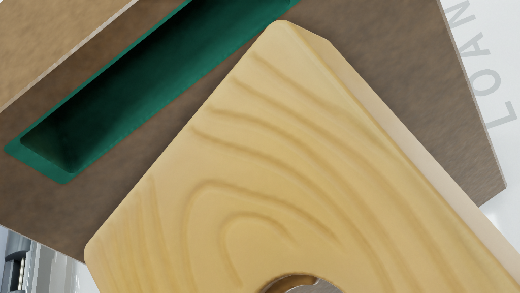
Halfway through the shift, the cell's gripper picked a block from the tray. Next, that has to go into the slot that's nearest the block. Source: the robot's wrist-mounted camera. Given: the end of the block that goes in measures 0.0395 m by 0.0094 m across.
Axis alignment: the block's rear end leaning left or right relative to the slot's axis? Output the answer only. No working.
Right
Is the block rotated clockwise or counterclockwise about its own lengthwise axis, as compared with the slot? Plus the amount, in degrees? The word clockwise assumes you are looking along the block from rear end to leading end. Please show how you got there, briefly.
Across its leading end, its midline runs from (106, 249) to (300, 21)
Matched to the slot, that would run from (71, 247) to (322, 41)
So it's rolled about 18° counterclockwise
Answer: Counterclockwise, 18°
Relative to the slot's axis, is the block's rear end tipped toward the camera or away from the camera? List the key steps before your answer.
If it were straight, the block would be seen about 47° from end-on
It's seen about 60° from end-on
Its rear end leans 60 - 47 = 13° away from the camera, so its leading end points toward the camera
Answer: Away
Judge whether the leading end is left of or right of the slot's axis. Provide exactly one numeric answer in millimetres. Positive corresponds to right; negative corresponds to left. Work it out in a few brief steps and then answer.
Leading end at (193, 147), slot at (157, 70)
Gap along the axis ≈ 16.0 mm
Pushed straight in, it lands at (155, 70)
Its miss has a component of 1.4 px left
Scale that way ≈ 7.34 px/mm
Offset = 1.4 / 7.34 = 0.2 mm
Answer: -0.2
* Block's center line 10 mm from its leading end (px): (236, 211)
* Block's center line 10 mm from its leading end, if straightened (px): (223, 207)
